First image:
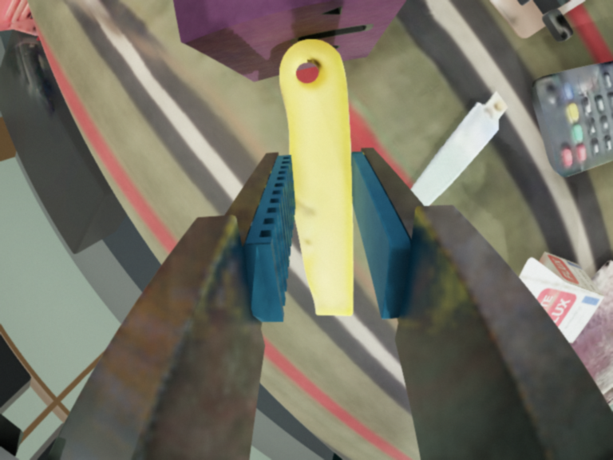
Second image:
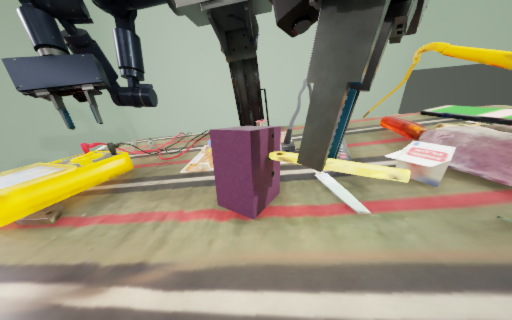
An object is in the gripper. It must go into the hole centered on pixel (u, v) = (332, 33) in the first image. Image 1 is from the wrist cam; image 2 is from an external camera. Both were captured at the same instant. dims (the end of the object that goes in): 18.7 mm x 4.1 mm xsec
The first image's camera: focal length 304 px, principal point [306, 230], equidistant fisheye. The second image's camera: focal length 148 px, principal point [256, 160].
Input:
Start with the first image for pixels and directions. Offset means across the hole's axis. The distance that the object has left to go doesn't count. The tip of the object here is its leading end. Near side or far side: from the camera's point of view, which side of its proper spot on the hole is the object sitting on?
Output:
Near side
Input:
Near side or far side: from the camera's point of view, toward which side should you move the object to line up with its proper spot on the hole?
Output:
Far side
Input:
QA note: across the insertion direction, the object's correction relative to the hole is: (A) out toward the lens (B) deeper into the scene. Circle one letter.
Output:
B
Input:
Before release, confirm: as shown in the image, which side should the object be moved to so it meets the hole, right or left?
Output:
Right
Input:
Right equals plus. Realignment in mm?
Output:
7 mm
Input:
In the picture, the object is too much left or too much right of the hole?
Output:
Too much left
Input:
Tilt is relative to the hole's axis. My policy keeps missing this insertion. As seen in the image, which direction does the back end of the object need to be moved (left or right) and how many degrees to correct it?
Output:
Right, 8 degrees
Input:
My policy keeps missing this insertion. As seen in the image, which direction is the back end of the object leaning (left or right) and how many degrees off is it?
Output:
Left, 8 degrees
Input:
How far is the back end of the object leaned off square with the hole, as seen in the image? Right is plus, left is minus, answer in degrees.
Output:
-8°
